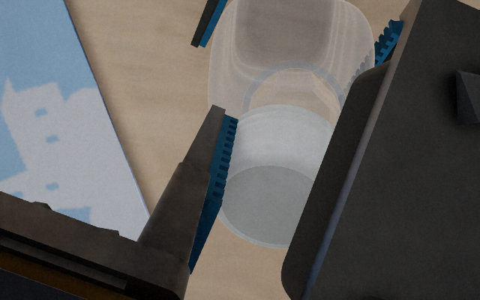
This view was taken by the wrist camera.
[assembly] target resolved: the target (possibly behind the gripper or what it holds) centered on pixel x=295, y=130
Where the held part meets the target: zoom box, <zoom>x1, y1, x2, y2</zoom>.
<zoom>180, 50, 370, 240</zoom>
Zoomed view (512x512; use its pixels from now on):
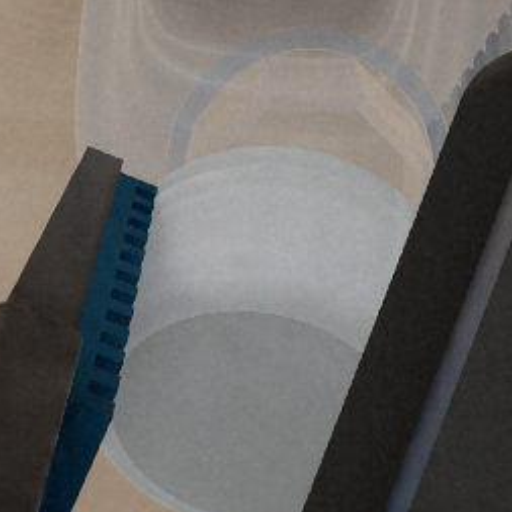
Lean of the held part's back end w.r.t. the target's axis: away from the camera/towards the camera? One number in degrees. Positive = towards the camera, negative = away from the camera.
-17
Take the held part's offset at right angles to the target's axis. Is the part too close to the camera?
No.
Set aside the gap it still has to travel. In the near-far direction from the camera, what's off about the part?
It's too far from the camera.
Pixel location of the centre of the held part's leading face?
[282, 270]
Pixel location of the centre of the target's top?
[310, 217]
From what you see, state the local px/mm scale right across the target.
9.6
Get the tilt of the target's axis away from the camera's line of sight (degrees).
19
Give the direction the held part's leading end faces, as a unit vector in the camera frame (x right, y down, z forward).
[0.17, -0.62, 0.76]
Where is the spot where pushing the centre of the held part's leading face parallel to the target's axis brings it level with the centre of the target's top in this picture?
[280, 234]
